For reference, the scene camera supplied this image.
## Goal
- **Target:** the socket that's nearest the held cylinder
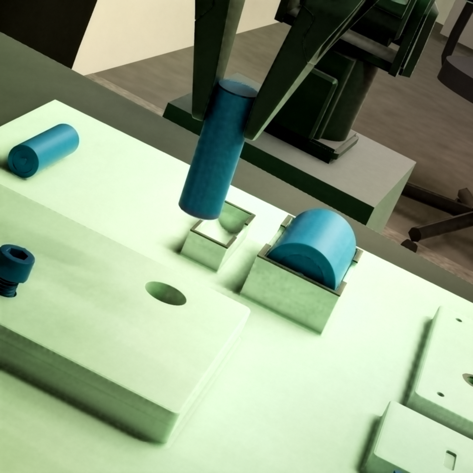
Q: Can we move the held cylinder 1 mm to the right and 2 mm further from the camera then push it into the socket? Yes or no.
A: No. Tilt the held cylinder's back end 4.8° to the right and 2.3° further from the camera, pivoting on its bottom. Then make that move, and guide it straight in.
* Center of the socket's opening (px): (165, 293)
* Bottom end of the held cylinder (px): (198, 210)
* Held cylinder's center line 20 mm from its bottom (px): (214, 162)
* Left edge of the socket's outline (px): (145, 284)
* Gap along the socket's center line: 37 mm
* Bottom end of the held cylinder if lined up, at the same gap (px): (201, 209)
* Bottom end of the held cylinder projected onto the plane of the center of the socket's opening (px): (162, 293)
